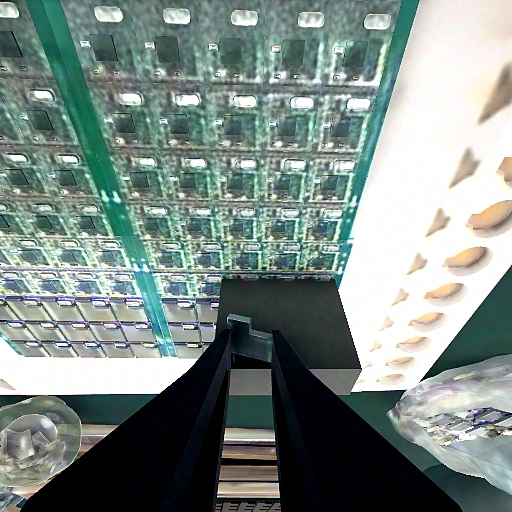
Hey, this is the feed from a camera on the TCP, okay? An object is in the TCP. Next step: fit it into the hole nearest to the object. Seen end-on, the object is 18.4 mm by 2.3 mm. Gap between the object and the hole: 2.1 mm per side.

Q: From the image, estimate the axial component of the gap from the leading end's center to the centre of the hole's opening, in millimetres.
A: 4 mm
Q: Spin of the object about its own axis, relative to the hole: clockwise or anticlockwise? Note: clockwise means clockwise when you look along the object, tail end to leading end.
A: clockwise
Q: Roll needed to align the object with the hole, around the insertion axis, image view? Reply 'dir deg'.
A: ccw 16.4
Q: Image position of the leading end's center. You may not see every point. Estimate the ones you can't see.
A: [251, 355]
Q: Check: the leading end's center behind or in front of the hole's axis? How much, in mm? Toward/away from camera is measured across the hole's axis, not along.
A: in front, 3 mm
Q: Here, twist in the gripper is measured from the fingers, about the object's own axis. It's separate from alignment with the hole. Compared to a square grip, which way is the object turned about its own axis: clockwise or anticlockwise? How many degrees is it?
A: clockwise, 15.6 degrees
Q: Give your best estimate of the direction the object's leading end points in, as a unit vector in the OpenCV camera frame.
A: [-0.01, 0.84, 0.55]
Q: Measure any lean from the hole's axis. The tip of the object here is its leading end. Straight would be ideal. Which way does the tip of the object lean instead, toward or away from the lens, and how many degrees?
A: Toward the lens, 7.6°
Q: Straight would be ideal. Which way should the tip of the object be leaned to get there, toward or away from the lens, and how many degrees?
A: Away from the lens, 7.6°
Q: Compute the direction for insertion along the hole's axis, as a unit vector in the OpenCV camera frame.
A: [-0.01, 0.76, 0.65]
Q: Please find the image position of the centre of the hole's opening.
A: [260, 355]
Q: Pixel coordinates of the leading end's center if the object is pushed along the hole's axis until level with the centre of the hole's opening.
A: [251, 360]
